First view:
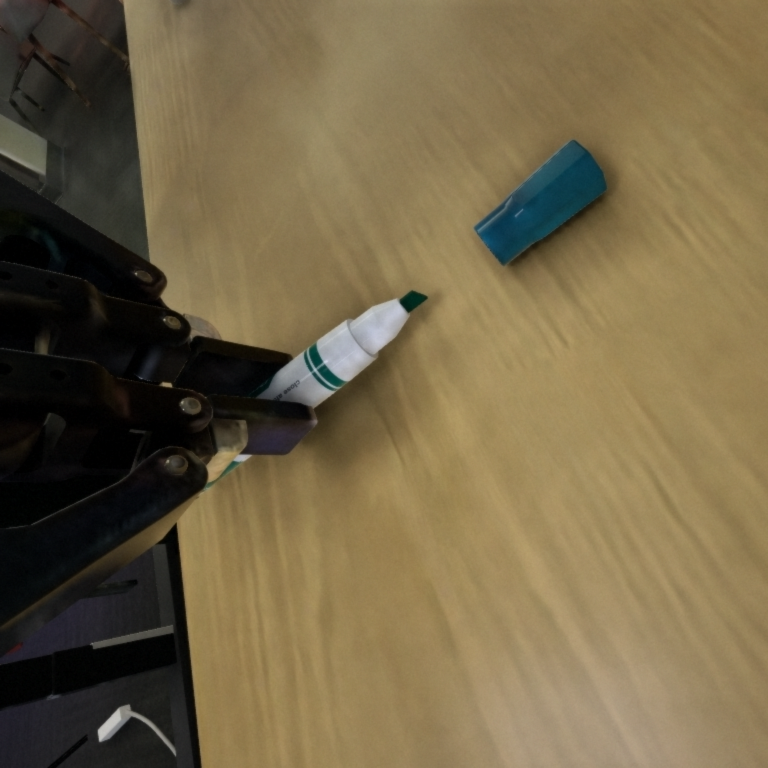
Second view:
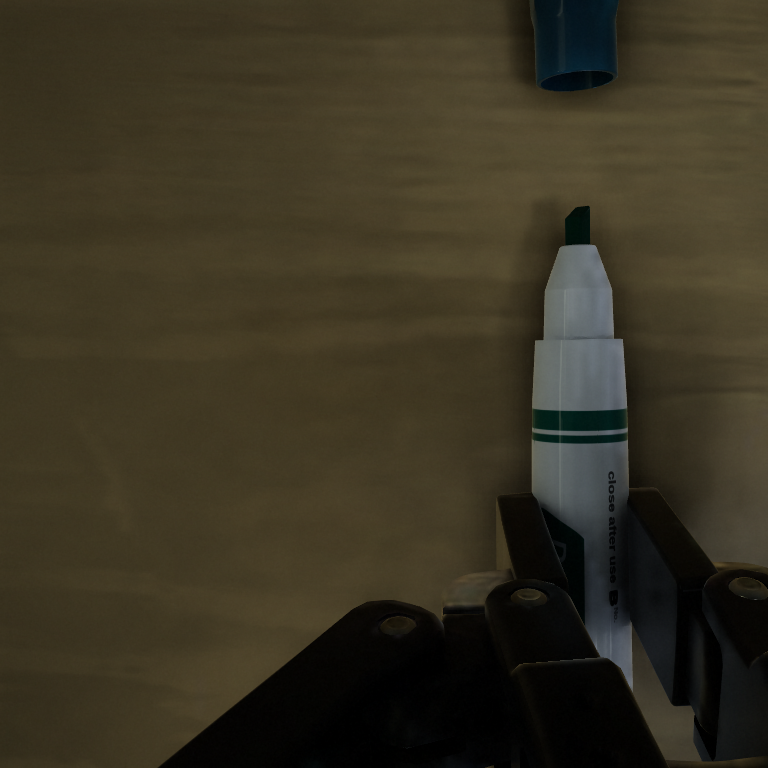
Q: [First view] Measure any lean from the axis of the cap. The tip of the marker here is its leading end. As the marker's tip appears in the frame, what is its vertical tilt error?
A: Tip tilted down
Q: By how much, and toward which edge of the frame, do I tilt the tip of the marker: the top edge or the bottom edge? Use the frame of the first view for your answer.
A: 2° toward the top edge
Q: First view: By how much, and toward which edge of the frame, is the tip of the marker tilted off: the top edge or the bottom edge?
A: 2° toward the bottom edge
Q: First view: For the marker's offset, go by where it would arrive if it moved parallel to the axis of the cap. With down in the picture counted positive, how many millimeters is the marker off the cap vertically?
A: -1 mm
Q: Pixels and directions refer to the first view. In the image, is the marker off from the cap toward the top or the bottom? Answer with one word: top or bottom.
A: top
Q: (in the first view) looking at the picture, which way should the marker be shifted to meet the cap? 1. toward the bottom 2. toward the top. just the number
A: 1
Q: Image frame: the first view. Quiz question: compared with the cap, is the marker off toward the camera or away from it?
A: Toward it
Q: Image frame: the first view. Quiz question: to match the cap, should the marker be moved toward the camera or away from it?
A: Away from it
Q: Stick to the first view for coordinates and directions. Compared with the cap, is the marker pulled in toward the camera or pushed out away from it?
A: Pulled in
